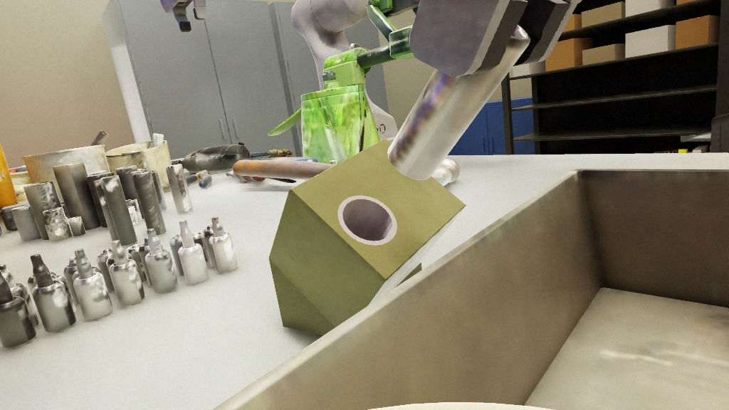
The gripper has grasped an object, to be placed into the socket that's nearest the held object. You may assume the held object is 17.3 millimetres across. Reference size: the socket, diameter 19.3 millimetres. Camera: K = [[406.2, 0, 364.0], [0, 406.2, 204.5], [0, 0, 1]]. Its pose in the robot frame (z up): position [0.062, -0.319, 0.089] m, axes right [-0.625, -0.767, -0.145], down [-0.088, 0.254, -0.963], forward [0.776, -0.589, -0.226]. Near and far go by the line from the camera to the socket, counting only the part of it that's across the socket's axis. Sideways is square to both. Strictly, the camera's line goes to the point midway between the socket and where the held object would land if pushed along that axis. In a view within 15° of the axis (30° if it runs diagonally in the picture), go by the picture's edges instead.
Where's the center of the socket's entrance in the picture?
[367, 219]
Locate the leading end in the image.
[410, 162]
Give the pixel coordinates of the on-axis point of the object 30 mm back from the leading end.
[459, 87]
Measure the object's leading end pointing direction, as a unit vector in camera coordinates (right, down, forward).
[-0.39, 0.64, 0.67]
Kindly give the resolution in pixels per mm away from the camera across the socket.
2.0
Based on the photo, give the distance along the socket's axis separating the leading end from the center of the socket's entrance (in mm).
25.7 mm
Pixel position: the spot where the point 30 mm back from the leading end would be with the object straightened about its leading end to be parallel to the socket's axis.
[453, 86]
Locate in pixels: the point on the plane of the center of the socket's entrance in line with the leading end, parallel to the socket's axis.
[382, 210]
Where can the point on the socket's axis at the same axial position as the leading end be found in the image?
[394, 170]
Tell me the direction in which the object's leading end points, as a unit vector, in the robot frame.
[0.70, 0.07, -0.71]
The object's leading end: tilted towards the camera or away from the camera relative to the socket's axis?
Towards
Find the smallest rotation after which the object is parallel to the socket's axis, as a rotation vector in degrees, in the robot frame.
[-3, 1, -3]
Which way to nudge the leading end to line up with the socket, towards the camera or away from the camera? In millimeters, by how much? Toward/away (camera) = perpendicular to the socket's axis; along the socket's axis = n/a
Towards, 7.7 mm
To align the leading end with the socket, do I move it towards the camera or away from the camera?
Towards
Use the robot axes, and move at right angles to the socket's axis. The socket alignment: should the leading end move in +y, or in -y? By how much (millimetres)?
+y, 8.1 mm
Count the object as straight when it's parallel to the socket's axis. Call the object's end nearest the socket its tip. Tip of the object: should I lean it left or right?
Right.
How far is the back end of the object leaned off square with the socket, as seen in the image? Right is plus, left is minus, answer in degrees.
3°
